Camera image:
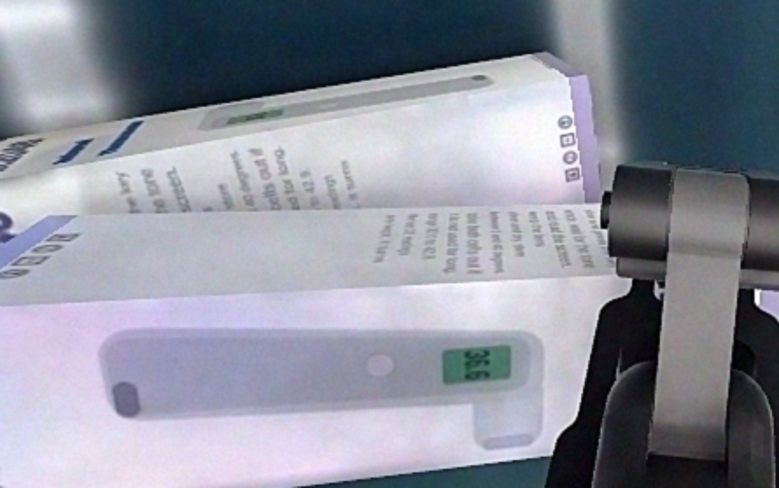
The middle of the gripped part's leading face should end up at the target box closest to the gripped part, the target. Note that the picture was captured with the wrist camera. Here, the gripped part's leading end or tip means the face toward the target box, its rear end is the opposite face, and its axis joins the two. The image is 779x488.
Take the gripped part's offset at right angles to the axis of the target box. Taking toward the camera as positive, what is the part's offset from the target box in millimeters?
-19.2 mm
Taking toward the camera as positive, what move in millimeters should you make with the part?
19.2 mm
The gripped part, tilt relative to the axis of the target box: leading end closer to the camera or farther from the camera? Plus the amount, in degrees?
2.3° farther
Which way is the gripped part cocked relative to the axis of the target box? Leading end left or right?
right
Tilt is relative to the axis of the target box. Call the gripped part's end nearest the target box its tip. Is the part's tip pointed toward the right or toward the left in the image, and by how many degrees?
Toward the right, 10.0°
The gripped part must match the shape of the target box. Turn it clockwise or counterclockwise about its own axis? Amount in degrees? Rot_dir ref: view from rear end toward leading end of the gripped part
9.7° counterclockwise
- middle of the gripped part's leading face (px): (430, 286)
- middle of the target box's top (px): (322, 203)
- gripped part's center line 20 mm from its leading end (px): (426, 321)
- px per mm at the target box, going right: 3.9
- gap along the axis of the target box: 27.9 mm
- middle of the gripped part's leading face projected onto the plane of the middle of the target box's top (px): (418, 246)
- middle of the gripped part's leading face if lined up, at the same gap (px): (322, 241)
